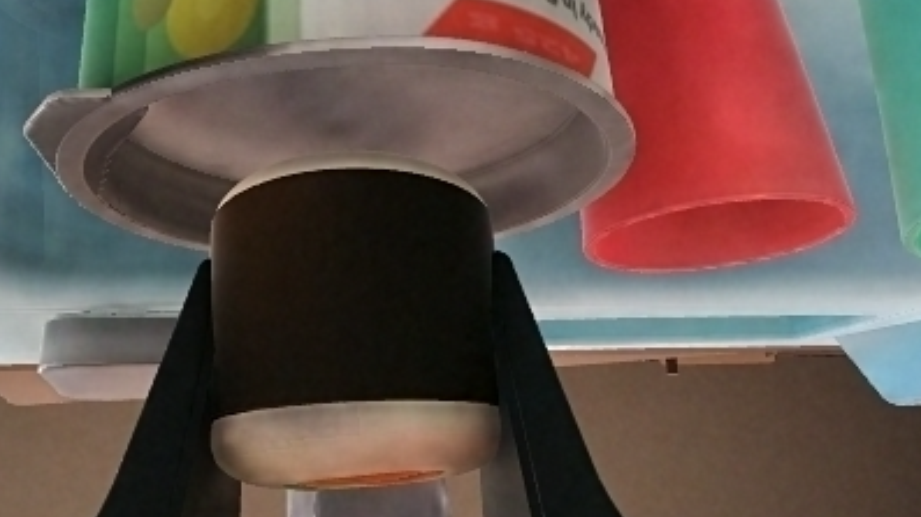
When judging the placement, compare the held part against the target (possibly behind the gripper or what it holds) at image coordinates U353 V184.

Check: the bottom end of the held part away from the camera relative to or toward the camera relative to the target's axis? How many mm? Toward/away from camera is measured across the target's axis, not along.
Away, 1.7 mm

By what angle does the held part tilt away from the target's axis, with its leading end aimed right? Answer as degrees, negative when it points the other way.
0

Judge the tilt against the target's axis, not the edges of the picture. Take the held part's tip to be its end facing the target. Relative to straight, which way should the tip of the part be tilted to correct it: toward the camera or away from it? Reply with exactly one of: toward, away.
toward
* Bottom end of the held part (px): (352, 195)
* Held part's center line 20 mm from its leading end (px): (358, 361)
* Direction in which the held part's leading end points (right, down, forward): [-0.06, -0.91, 0.42]

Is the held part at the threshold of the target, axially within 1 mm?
Yes
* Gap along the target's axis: 0.9 mm
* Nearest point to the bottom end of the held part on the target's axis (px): (353, 191)
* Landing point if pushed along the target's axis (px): (352, 188)
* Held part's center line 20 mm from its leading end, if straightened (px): (358, 362)
